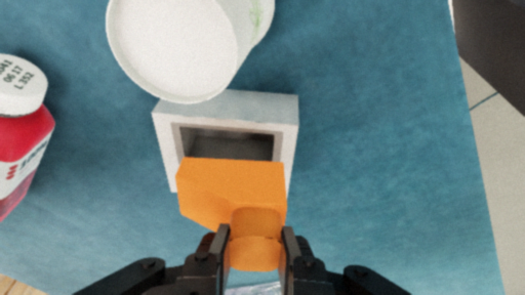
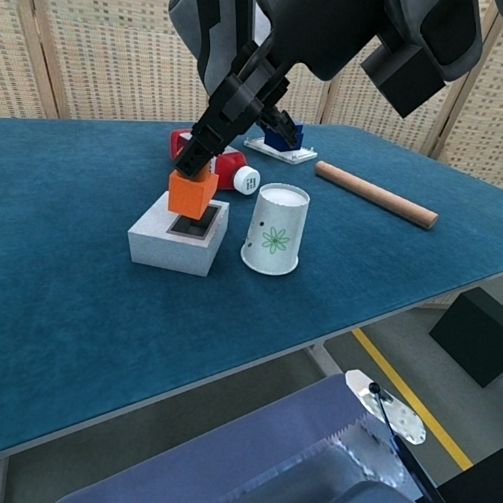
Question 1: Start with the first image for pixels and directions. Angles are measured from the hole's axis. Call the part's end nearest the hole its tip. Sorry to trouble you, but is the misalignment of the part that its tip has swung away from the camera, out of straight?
Yes

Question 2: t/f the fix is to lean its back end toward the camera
false

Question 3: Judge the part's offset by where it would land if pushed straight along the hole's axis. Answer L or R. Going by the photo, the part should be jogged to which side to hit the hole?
L

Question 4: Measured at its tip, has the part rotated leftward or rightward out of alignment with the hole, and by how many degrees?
Leftward, 2°

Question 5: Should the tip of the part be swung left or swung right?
It should be swung right.
